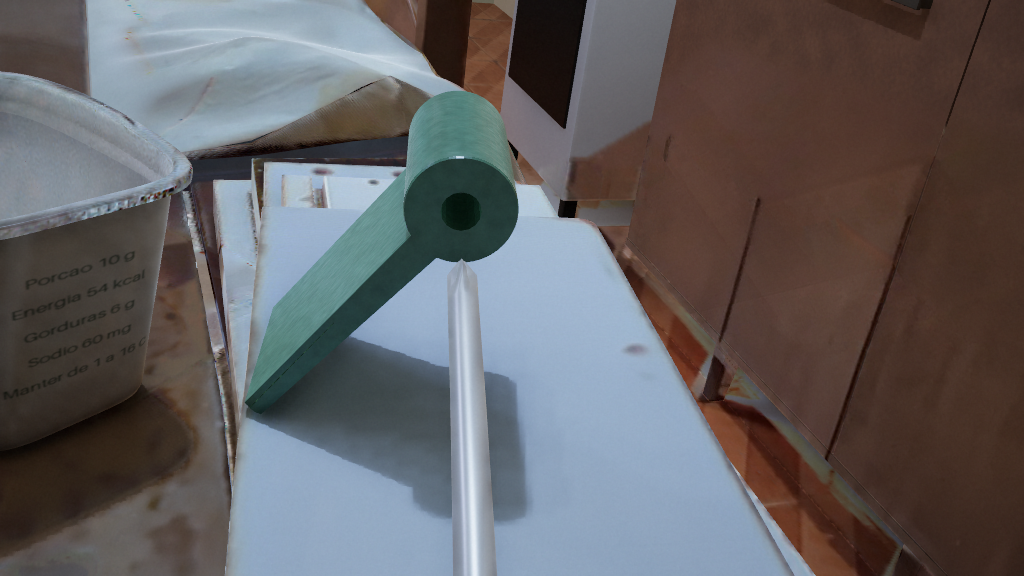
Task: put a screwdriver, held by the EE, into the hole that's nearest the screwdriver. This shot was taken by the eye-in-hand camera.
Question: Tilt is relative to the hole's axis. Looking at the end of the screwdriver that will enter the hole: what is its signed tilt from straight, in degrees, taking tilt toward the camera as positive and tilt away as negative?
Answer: 5°

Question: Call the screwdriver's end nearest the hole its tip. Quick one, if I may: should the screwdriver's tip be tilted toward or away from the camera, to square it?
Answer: Away

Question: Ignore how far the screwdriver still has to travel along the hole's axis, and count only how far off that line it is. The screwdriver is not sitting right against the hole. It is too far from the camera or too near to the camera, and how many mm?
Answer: Too near to the camera, by 2 mm.

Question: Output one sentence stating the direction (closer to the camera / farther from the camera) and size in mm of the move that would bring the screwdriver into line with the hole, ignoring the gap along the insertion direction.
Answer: Move it 2 mm farther from the camera.
